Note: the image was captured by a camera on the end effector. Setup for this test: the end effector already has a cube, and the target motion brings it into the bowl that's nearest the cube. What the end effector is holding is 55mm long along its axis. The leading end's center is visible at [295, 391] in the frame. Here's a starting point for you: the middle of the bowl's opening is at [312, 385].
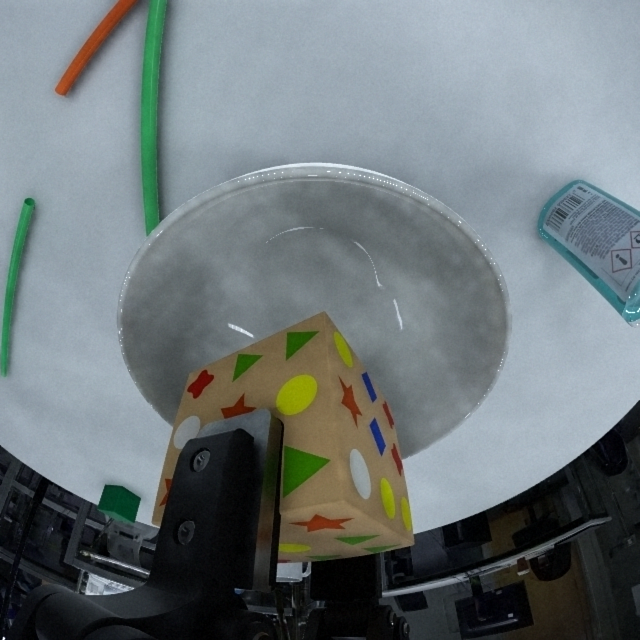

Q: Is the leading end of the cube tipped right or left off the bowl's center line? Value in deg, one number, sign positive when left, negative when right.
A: +1
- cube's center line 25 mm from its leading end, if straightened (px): [291, 453]
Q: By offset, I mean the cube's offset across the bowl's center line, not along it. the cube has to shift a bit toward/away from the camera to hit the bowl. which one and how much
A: away, 1.6 mm
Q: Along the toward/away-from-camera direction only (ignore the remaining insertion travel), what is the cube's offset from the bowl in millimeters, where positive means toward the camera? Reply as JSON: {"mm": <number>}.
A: {"mm": 1.6}
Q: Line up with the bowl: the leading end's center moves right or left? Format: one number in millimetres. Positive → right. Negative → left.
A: +6.3
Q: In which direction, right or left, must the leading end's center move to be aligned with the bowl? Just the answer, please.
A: right
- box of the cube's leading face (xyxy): [189, 307, 391, 443]
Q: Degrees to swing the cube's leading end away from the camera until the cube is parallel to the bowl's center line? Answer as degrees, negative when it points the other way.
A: 0
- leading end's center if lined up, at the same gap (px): [312, 395]
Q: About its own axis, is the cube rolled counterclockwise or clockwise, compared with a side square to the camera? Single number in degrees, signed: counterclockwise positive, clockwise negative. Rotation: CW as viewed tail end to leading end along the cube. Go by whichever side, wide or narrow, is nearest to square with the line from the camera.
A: +33
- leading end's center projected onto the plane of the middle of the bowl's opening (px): [295, 382]
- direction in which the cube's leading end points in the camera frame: [-0.03, -0.61, 0.79]
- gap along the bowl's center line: 4.4 mm
